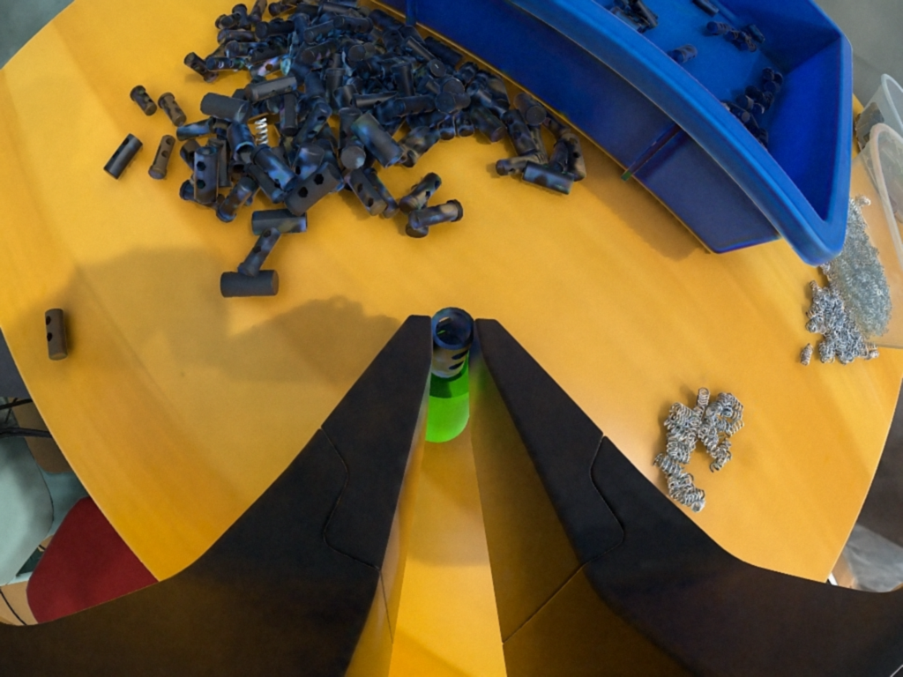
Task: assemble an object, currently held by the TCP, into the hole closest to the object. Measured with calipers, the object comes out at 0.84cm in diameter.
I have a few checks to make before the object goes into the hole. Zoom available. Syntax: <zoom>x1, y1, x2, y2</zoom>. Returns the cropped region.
<zoom>350, 270, 510, 430</zoom>
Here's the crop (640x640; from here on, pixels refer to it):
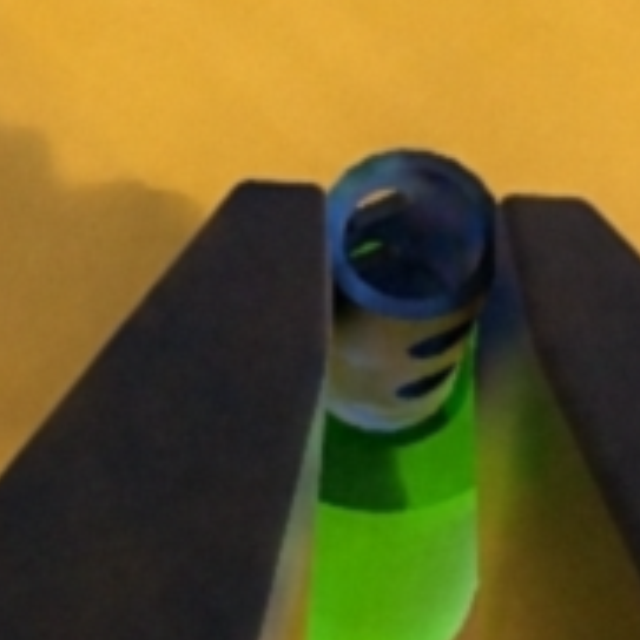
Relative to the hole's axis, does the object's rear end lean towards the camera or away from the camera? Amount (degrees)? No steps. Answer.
Towards, 9°
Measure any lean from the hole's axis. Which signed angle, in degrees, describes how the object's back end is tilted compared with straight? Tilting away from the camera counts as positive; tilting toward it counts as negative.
-9°
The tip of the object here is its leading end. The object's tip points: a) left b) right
a
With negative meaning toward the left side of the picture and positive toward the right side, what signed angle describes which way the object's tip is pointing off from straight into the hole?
-2°
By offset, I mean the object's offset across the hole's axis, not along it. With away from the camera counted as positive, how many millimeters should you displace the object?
1.9 mm
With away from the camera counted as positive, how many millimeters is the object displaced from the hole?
-1.9 mm
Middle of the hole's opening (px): [377, 361]
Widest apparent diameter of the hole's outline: 193 px
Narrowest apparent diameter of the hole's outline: 168 px
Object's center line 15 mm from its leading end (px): [405, 257]
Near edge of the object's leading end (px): [369, 432]
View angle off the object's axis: 19°
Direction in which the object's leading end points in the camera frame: [-0.09, 0.36, 0.93]
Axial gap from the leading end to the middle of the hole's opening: 3.8 mm
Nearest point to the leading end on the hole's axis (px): [382, 329]
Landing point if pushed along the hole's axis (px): [375, 390]
